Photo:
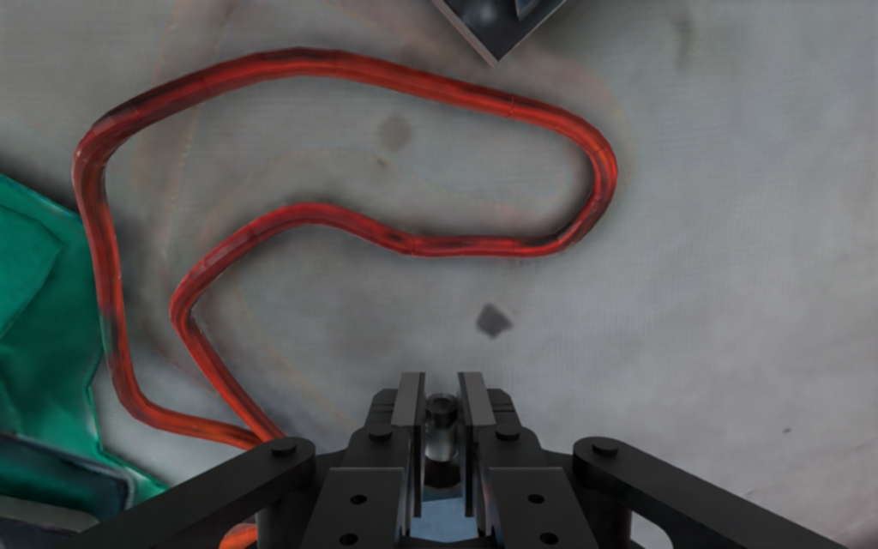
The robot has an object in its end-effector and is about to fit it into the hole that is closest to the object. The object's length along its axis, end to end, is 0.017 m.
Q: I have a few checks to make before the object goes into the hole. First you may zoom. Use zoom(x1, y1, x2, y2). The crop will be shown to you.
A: zoom(390, 380, 520, 510)
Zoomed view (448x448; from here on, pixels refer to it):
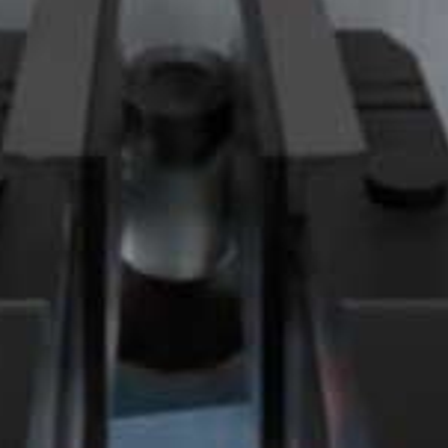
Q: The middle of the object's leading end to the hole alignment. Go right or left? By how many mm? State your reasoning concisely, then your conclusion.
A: Leading end at (177, 251), hole at (175, 311)
Gap along the axis ≈ 1.6 mm
Pushed straight in, it lands at (177, 267)
Its miss has a component of 2.0 px right
Scale that way ≈ 12.03 px/mm
Offset = 2.0 / 12.03 = 0.2 mm
Final answer: Left, 0.2 mm
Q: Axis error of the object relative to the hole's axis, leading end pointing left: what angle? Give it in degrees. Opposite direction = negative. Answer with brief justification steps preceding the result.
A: Leading end at (177, 251)
10 mm back along its center line: (177, 152)
If it were straight, that would be at (177, 152)
The difference has a component of 0.4 px right
At about 12.14 px/mm, that's 0.4 / 12.14 = 0.0 mm
Its rear end leans asin(0.0 / 10) = 0° that way
Final answer: 0
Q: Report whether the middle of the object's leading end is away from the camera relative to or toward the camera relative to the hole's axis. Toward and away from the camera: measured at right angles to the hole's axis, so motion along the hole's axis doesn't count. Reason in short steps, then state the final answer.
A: Leading end at (177, 251), hole at (175, 311)
Gap along the axis ≈ 1.6 mm
Pushed straight in, it lands at (177, 267)
Its miss has a component of 44.0 px away from the camera
Scale that way ≈ 8.03 px/mm
Offset = 44.0 / 8.03 = 5.5 mm
Final answer: Away
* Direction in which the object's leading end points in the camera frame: [0.00, 0.94, 0.35]
